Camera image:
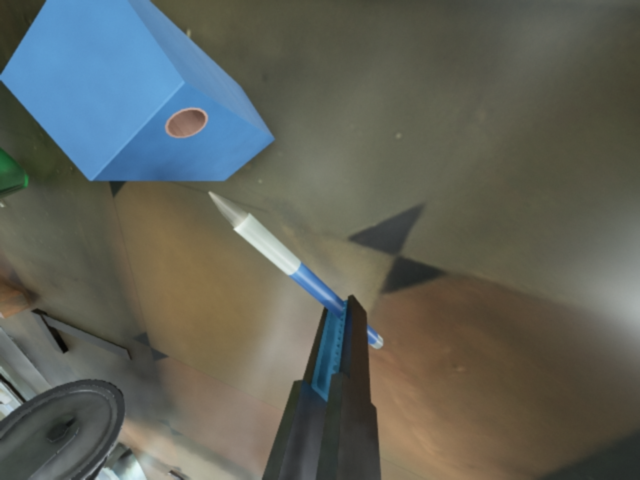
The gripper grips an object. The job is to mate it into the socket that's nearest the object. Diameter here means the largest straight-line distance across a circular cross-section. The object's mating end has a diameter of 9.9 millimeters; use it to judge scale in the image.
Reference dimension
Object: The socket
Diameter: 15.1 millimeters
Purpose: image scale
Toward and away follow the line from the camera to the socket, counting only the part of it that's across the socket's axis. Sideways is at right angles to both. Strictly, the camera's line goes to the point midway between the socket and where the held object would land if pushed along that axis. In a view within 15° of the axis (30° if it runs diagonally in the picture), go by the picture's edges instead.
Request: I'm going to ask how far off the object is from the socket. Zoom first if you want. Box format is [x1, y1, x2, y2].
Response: [80, 60, 300, 280]
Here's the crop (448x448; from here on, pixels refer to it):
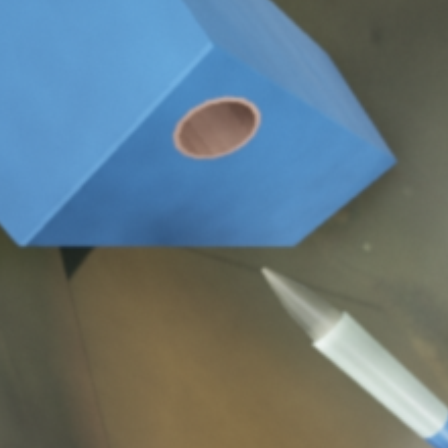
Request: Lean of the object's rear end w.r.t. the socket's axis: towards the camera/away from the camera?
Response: Away
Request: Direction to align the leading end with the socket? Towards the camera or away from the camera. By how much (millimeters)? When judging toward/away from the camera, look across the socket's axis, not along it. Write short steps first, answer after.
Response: Leading end at [263, 268], socket at [219, 129]
Gap along the axis ≈ 27.1 mm
Pushed straight in, it lands at [169, 145]
Its miss has a component of 6.6 px towards the camera
Scale that way ≈ 3.43 px/mm
Offset = 6.6 / 3.43 = 1.9 mm
Answer: 1.9 mm away
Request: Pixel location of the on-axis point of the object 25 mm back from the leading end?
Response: [356, 352]
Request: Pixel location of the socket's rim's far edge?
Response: [231, 149]
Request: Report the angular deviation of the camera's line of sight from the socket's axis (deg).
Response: 60
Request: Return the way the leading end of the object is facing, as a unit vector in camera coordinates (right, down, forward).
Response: [-0.61, -0.66, -0.45]
